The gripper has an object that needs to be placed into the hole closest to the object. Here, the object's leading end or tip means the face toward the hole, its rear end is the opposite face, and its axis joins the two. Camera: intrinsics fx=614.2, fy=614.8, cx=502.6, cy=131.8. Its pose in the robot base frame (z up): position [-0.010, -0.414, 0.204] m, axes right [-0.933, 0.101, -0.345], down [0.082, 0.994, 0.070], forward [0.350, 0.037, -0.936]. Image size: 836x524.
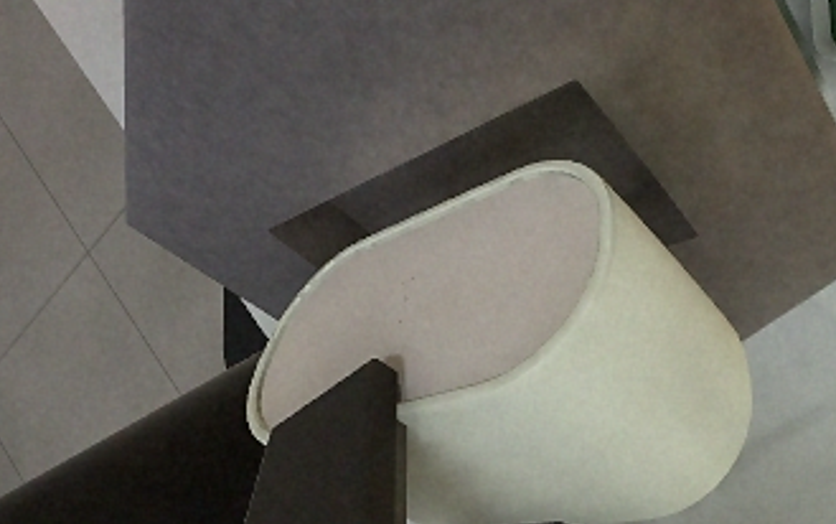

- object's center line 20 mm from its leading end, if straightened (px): (487, 364)
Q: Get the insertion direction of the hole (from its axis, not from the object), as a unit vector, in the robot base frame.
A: [0.09, -0.62, -0.78]
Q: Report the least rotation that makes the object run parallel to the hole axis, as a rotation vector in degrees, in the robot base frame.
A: [-1, -1, 0]
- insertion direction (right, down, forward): [0.12, -0.67, 0.73]
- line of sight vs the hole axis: 52°
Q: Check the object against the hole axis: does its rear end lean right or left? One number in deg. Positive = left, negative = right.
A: 1
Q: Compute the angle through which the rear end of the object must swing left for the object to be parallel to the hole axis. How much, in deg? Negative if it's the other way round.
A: -1
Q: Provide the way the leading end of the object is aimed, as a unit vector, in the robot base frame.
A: [0.08, -0.62, -0.78]
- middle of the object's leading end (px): (501, 268)
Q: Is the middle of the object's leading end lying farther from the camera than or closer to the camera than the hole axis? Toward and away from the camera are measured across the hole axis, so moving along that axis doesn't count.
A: farther
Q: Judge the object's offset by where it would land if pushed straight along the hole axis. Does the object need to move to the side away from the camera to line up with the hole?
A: No
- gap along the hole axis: 4.1 mm
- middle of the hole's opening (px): (469, 233)
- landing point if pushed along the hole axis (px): (504, 251)
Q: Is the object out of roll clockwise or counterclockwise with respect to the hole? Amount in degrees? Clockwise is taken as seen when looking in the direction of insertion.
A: 2° counterclockwise
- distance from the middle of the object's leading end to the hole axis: 8.3 mm
